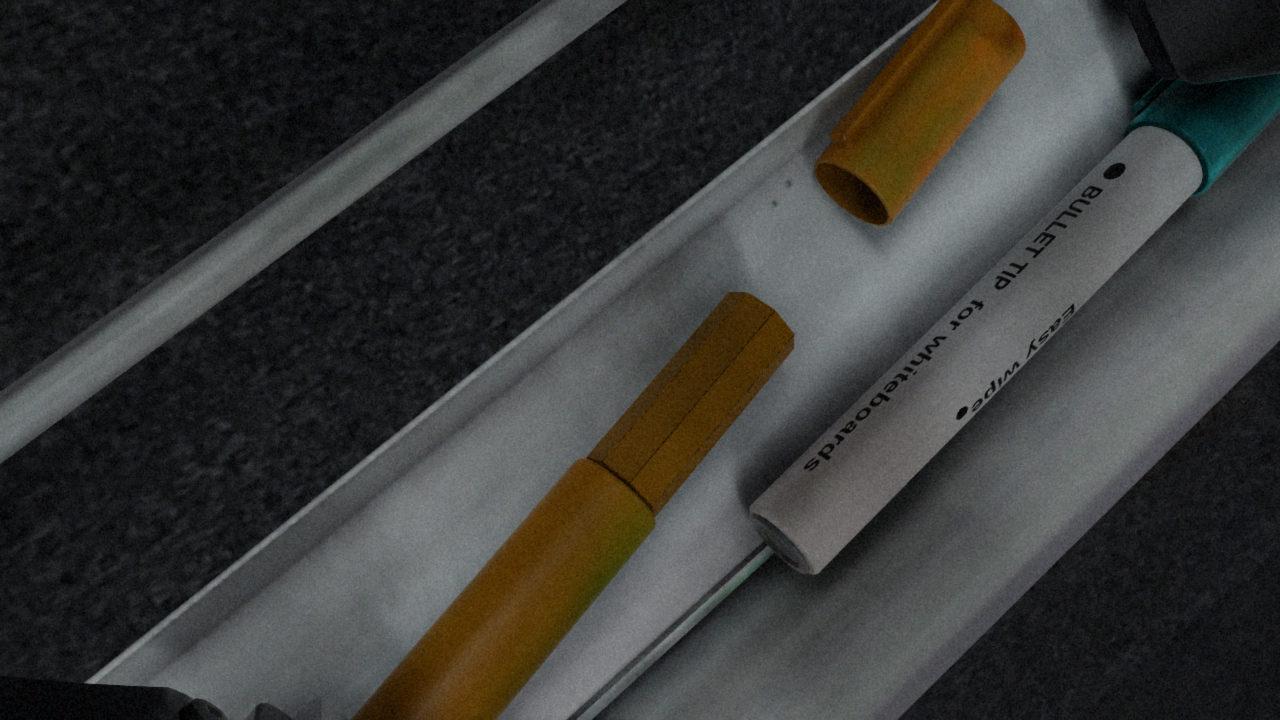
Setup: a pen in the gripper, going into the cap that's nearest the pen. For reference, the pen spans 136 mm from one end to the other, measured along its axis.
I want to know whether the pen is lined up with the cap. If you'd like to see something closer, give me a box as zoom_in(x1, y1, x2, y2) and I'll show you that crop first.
zoom_in(550, 60, 1010, 520)
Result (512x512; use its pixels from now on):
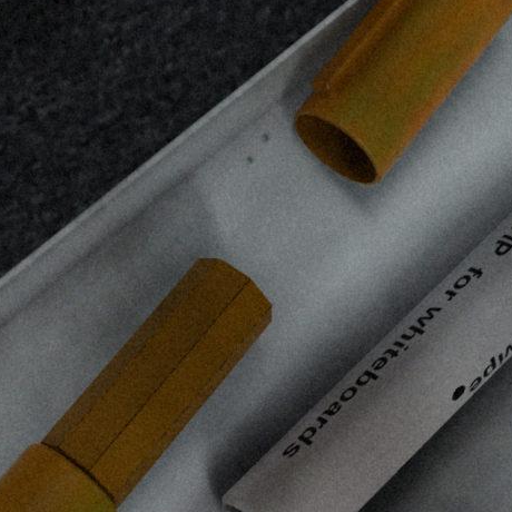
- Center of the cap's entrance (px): (335, 149)
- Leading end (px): (235, 290)
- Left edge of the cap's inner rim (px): (297, 117)
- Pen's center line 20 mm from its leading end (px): (149, 392)
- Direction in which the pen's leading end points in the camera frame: [0.63, -0.72, 0.29]
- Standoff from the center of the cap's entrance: 27.1 mm
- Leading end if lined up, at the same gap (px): (221, 285)
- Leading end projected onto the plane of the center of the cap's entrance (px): (351, 151)
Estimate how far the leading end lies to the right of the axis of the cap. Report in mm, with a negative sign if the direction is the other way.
1.9
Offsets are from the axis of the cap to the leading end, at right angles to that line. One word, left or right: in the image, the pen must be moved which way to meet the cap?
left
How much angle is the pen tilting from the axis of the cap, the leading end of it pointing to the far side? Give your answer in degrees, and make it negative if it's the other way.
9
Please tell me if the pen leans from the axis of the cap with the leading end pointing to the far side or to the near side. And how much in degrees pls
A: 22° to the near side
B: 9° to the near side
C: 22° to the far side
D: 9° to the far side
D
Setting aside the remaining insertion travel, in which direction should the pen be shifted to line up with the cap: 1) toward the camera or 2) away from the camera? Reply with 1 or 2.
2
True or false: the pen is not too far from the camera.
True
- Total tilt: 9°
